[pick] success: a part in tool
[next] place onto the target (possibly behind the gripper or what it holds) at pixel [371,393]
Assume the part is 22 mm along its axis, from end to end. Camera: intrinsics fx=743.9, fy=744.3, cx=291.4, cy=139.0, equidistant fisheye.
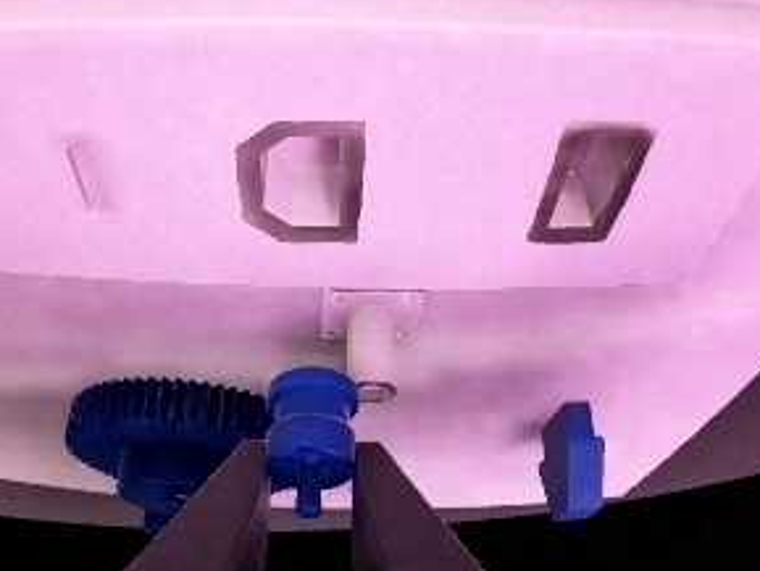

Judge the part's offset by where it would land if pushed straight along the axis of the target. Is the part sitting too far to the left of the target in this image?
Yes
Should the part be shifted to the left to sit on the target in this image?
No
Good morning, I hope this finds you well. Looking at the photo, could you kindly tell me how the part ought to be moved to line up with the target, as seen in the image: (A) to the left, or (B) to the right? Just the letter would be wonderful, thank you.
B
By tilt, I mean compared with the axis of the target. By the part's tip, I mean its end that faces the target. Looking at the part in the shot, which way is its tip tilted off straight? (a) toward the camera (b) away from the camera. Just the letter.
b
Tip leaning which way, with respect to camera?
Away from the camera.
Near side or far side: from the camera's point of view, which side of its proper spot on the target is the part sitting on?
Near side
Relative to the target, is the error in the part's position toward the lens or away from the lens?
Toward the lens
